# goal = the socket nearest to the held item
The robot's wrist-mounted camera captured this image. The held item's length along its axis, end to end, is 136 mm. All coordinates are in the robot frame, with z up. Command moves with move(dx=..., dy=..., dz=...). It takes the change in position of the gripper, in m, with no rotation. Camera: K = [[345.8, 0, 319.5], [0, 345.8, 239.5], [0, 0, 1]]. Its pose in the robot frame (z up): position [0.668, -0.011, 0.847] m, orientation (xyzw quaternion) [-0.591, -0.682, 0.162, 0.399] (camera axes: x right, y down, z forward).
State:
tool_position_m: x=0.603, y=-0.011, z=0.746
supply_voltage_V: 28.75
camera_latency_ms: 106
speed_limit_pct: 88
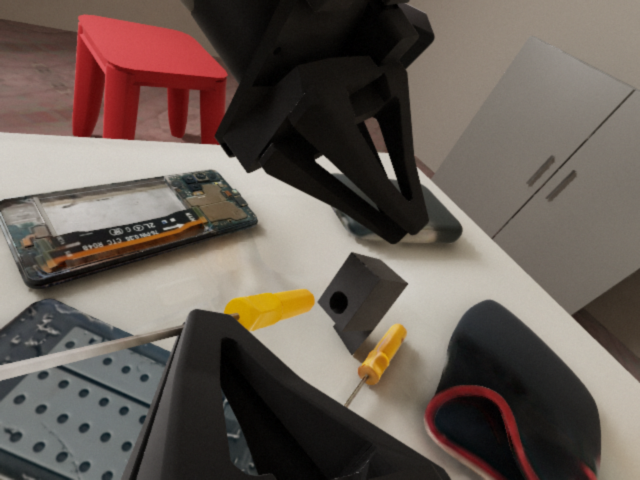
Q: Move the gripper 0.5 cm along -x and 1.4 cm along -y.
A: move(dx=-0.005, dy=-0.014, dz=0.000)
